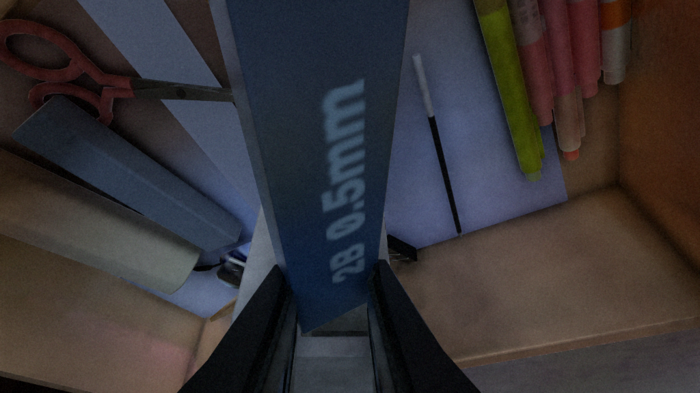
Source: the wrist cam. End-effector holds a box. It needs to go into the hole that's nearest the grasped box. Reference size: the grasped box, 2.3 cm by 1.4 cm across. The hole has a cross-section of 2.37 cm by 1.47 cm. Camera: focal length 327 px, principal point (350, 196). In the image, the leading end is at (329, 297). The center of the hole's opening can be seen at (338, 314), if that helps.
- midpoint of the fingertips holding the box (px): (334, 284)
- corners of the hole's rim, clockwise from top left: (304, 294), (372, 294), (374, 336), (300, 336)
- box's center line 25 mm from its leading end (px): (325, 248)
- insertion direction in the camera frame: [0.00, 0.70, 0.71]

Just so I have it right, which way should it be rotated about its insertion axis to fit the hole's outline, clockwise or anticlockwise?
Clockwise

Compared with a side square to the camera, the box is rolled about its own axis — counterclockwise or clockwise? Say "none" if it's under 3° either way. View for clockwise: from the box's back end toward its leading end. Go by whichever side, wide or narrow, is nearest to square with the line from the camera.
counterclockwise

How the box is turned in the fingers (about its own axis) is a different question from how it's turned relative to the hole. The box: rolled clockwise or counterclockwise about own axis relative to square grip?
counterclockwise

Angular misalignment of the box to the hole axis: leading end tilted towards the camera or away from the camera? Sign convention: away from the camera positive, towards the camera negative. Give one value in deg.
0
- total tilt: 1°
